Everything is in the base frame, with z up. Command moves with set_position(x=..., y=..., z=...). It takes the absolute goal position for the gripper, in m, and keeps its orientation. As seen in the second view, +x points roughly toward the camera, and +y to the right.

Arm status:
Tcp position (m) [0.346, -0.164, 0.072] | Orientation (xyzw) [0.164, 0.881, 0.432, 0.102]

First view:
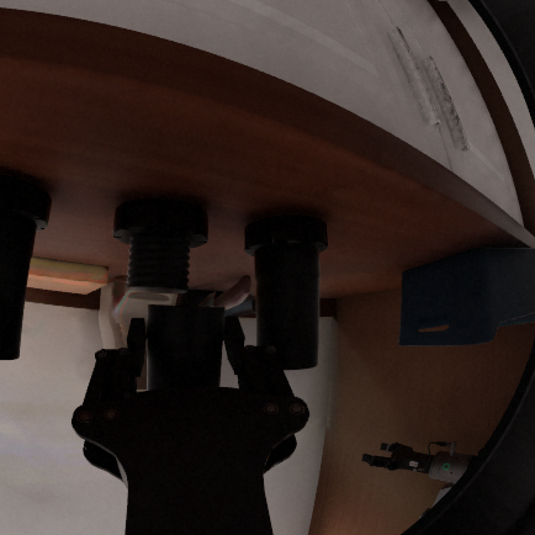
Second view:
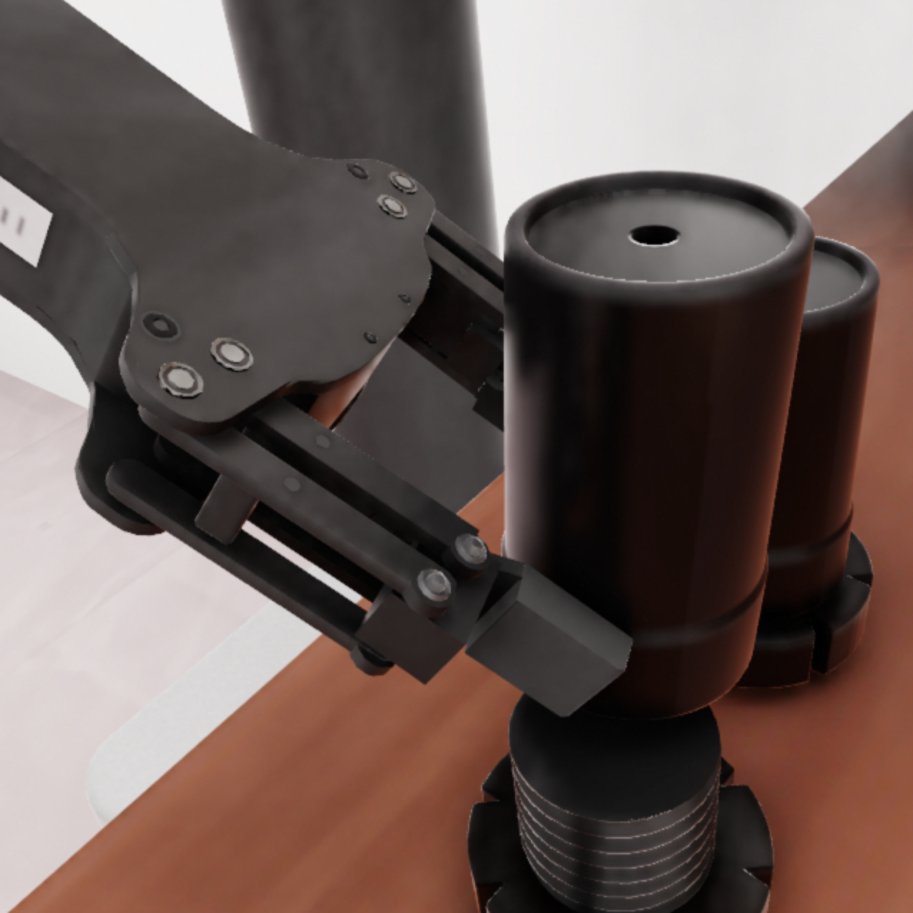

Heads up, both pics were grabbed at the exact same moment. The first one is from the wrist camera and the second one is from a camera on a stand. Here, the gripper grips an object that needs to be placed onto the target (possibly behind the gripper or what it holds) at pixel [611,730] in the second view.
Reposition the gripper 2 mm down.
set_position(x=0.346, y=-0.164, z=0.070)
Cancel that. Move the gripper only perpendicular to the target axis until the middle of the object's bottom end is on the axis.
set_position(x=0.362, y=-0.170, z=0.072)
